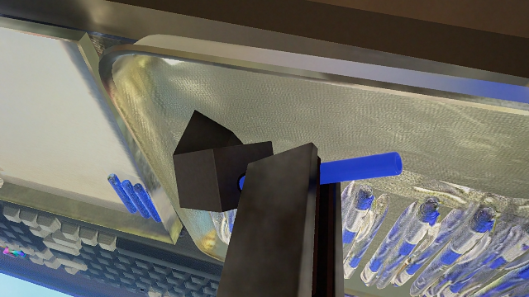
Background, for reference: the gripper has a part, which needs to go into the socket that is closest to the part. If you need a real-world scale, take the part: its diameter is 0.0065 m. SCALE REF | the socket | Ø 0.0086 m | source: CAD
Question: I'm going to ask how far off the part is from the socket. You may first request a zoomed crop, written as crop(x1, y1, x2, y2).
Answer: crop(170, 130, 270, 230)
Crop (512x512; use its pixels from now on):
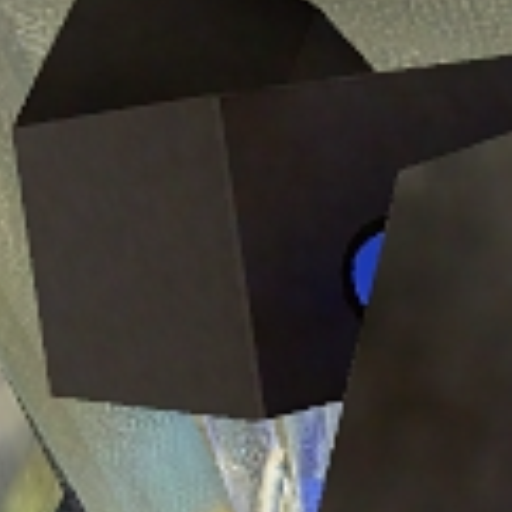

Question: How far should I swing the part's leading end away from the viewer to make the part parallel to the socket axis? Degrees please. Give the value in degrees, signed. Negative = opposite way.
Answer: 15

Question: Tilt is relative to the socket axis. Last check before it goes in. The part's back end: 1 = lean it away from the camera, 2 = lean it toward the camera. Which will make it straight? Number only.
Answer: 2

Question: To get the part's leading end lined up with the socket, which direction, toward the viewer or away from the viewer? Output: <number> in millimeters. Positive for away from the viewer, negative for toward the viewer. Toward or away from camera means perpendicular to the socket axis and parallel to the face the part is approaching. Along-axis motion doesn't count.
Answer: 4.0

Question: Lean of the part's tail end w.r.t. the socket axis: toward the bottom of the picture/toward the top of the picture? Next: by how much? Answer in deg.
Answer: up, 6 degrees

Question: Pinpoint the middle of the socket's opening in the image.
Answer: (391, 274)

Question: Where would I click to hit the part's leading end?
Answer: (371, 277)

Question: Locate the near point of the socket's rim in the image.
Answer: (340, 274)

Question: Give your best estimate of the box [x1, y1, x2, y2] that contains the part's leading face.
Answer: [343, 236, 398, 318]

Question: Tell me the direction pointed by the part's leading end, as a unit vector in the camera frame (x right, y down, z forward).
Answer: [-0.77, 0.16, 0.61]

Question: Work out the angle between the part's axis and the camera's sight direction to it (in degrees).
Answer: 48 degrees

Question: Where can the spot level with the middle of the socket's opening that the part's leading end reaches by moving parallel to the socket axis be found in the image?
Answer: (344, 277)
